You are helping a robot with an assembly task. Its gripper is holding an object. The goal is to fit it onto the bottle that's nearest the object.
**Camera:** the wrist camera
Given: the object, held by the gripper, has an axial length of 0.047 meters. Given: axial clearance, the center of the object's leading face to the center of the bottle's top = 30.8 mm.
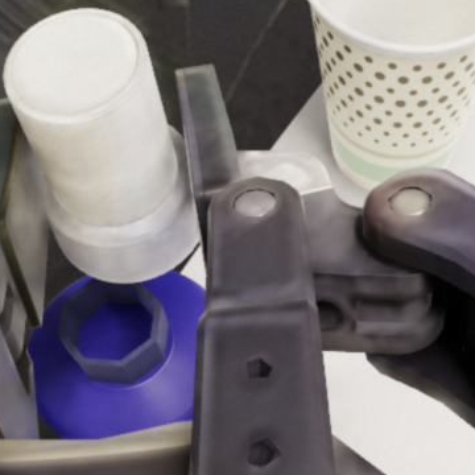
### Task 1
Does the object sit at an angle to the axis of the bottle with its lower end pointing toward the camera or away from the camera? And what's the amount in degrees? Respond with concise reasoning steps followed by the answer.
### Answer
If it were straight, the object would be seen about 33° from end-on
It's seen about 30° from end-on
Its top leans 33 - 30 = 3° toward the camera, so its lower end points away from the camera
=> Away, 3°
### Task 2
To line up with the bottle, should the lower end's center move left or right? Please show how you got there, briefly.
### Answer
Lower end at [130, 215], bottle at [109, 319]
Gap along the axis ≈ 30.8 mm
Pushed straight on, it lands at [155, 285]
Its miss has a component of 55.6 px right
Scale that way ≈ 4.61 px/mm
Offset = 55.6 / 4.61 = 12.1 mm
=> Left
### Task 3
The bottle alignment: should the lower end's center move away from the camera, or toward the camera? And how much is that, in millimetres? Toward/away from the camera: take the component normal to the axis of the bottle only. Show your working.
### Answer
Lower end at [130, 215], bottle at [109, 319]
Gap along the axis ≈ 30.8 mm
Pushed straight on, it lands at [155, 285]
Its miss has a component of 14.2 px away from the camera
Scale that way ≈ 3.99 px/mm
Offset = 14.2 / 3.99 = 3.6 mm
=> Toward, 3.6 mm
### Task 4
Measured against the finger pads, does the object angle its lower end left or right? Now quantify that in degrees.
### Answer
Right, 1°
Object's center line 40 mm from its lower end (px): [84, 88]
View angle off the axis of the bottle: 27°
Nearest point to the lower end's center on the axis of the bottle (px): [76, 254]
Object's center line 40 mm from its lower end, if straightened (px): [82, 79]
